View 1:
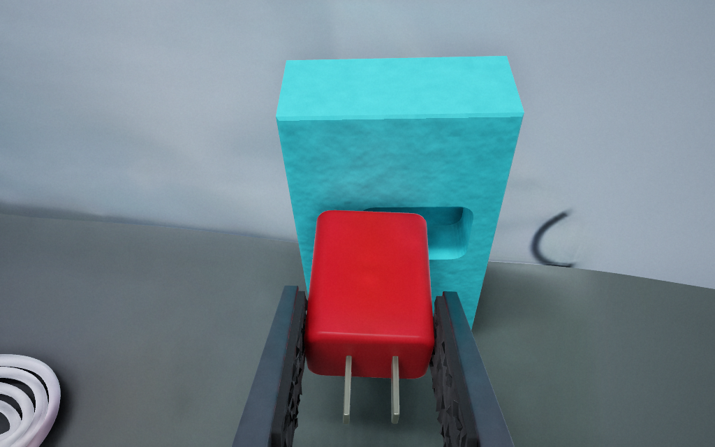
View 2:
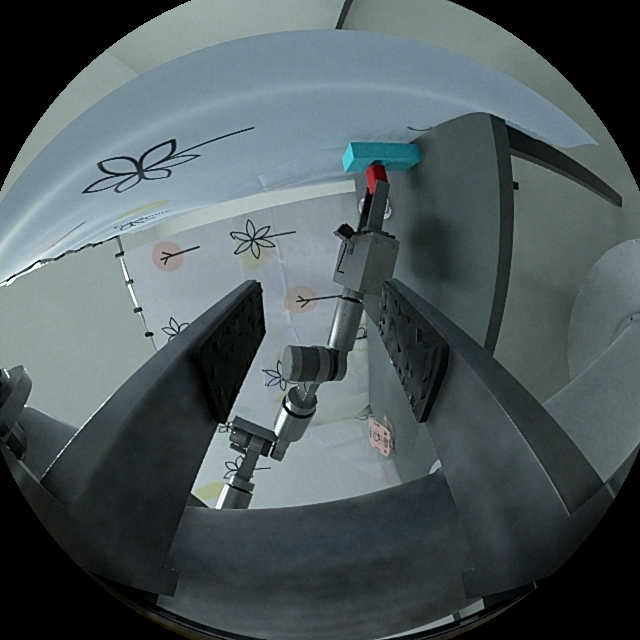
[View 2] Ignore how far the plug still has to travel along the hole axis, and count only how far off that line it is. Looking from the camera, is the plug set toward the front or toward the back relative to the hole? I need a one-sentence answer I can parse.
It is set toward the back.
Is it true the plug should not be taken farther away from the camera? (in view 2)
Yes
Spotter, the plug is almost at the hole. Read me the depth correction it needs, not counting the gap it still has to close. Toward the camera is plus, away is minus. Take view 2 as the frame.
+13 mm
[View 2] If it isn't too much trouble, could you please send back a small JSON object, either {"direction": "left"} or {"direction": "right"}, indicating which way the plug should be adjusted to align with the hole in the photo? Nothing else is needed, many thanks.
{"direction": "right"}
